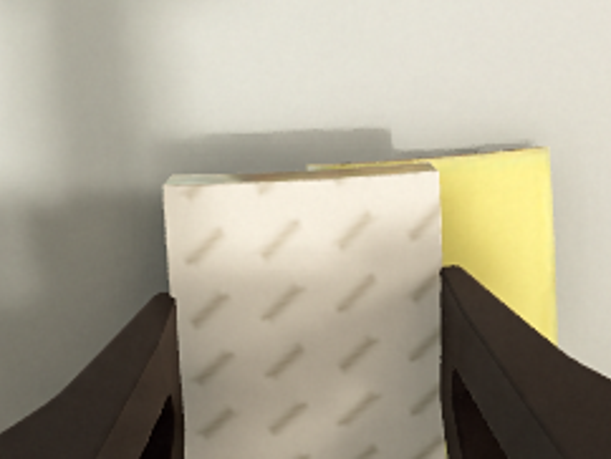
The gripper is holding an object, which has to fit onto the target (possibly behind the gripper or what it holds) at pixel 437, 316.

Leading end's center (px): [309, 335]
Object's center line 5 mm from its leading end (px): [309, 347]
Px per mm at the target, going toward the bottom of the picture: 6.1
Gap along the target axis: 7.7 mm
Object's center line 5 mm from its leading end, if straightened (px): [309, 343]
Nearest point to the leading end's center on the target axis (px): [445, 328]
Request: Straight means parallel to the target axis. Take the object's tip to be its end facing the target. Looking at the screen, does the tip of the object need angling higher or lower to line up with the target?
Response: Lower
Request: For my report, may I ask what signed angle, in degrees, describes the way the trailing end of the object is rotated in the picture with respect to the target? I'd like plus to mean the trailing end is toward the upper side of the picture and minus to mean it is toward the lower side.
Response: -7°
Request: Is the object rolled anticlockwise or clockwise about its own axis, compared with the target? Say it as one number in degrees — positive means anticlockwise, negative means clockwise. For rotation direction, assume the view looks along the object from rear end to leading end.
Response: 1
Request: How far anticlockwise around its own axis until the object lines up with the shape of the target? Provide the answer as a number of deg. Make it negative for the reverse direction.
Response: -1
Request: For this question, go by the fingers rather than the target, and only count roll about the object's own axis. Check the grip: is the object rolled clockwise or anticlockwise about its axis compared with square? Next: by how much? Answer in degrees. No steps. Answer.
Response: Anticlockwise, 1 degree
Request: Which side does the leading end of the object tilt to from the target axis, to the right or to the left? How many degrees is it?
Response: 0 degrees
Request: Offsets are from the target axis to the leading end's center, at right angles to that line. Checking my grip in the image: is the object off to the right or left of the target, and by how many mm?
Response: Left, 19.4 mm
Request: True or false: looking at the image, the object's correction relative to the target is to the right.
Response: True
